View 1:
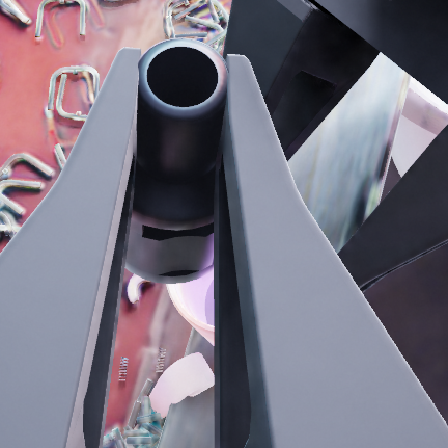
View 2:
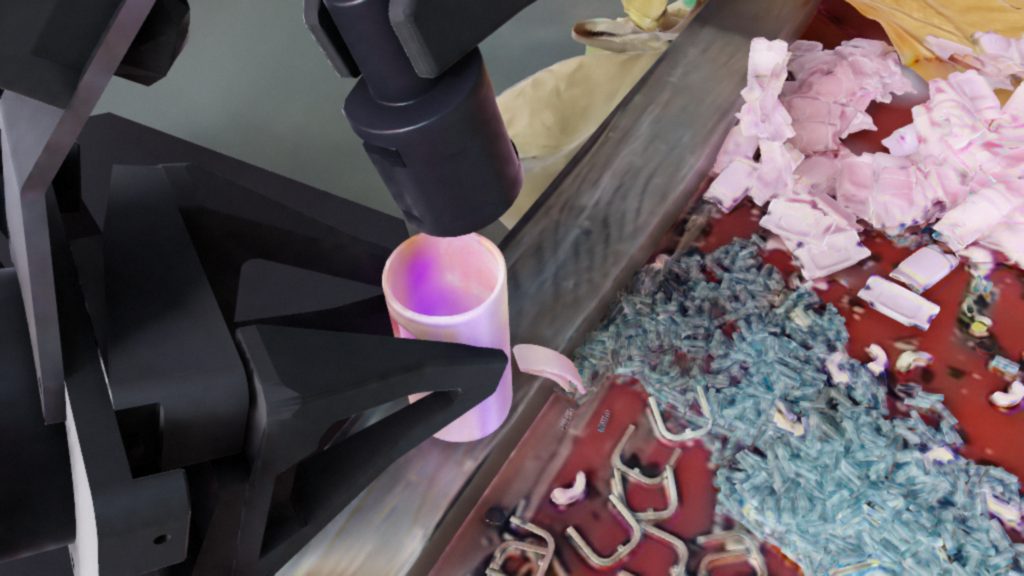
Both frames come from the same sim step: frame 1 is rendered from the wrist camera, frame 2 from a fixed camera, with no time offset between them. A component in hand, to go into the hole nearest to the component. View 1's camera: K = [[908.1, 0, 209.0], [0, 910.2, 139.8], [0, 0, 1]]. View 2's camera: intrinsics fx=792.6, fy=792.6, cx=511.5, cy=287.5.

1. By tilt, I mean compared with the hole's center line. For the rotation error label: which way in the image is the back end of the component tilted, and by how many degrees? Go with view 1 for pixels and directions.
Right, 11°

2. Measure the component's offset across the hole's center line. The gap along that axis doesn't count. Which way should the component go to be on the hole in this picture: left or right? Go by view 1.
right

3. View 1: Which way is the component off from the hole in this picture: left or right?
left

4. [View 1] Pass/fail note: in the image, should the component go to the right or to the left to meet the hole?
To the right

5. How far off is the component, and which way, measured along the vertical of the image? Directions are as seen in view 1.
3.0 mm toward the top

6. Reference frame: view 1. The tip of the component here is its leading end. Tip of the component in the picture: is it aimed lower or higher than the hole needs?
lower

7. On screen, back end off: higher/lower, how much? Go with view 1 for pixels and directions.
Higher, 9°

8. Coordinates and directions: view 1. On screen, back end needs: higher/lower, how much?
Lower, 9°
